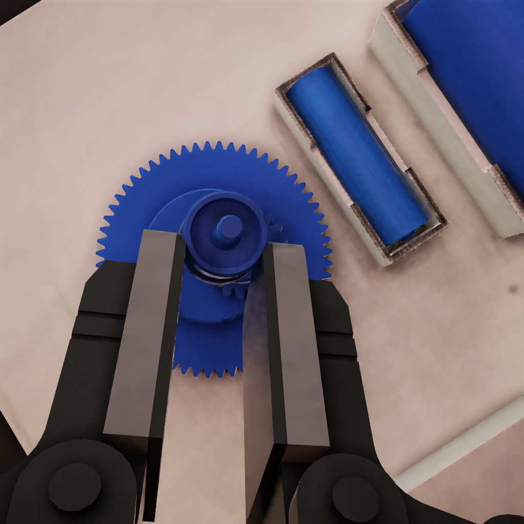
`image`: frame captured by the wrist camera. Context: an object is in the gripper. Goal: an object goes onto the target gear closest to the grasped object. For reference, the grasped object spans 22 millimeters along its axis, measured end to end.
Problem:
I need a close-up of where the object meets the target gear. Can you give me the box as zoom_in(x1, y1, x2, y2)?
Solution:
zoom_in(140, 160, 290, 310)
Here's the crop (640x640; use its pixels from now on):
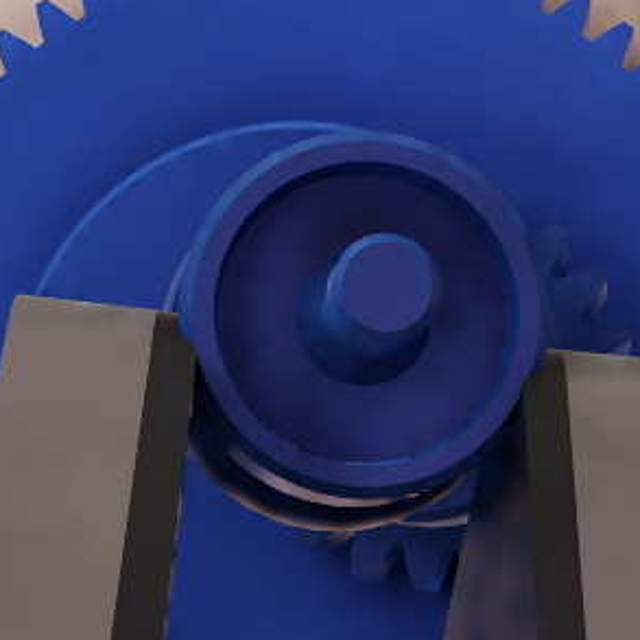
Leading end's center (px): (335, 356)
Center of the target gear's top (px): (420, 368)
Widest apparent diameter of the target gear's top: 308 px
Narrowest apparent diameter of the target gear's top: 302 px
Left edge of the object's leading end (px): (158, 354)
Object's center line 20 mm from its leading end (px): (380, 294)
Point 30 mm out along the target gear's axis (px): (372, 299)

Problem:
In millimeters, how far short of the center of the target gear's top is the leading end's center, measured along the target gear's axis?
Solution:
Can't tell exactly when looking along the axis: about 15 to 29 mm. A side view would settle it.
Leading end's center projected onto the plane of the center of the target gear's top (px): (377, 398)
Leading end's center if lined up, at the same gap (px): (387, 320)

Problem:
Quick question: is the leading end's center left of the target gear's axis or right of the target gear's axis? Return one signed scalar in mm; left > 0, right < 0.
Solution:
2.1

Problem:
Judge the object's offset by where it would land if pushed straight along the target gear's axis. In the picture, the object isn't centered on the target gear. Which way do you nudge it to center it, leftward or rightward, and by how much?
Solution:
Rightward, 2.1 mm

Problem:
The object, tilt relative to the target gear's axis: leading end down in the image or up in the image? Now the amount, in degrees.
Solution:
Down, 1 degree

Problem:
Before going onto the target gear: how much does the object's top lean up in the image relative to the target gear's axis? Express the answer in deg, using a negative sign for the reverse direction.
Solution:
1

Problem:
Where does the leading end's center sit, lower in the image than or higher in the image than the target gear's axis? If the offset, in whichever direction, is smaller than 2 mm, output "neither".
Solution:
neither

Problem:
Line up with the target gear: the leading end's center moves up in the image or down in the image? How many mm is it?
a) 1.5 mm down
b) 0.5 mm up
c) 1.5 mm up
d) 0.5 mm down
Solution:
c

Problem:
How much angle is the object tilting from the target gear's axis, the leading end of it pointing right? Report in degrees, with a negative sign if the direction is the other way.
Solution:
-10

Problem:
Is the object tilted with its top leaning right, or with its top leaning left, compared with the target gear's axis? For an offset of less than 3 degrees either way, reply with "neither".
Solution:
Right
